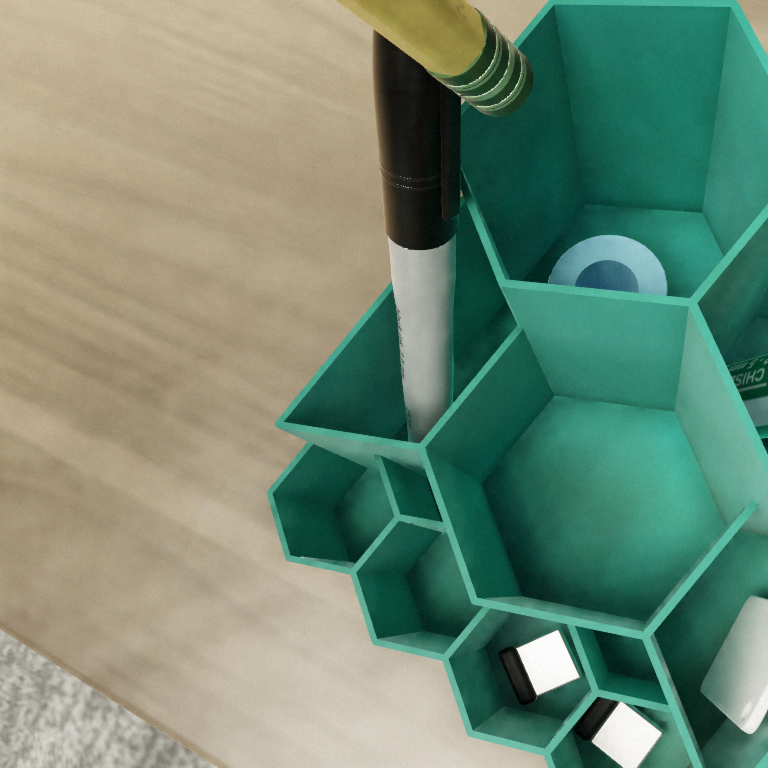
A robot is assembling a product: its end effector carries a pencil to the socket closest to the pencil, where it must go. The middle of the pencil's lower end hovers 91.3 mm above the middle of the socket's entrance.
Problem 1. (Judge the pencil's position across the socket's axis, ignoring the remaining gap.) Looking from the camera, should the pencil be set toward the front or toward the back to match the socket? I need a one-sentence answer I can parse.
It should be set toward the back.
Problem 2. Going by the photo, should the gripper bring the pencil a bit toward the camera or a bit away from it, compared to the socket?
A bit away from the camera, 3 mm.
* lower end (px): (502, 84)
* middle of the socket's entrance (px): (606, 289)
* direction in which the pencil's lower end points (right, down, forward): [0.47, 0.02, 0.88]
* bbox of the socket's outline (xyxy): [574, 260, 638, 319]
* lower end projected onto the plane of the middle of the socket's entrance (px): (566, 312)
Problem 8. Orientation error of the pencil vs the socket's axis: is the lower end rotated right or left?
right
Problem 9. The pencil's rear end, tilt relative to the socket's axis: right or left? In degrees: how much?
left, 14 degrees
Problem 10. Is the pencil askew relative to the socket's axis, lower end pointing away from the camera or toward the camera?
away
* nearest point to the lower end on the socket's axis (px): (573, 40)
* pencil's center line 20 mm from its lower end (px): (430, 22)
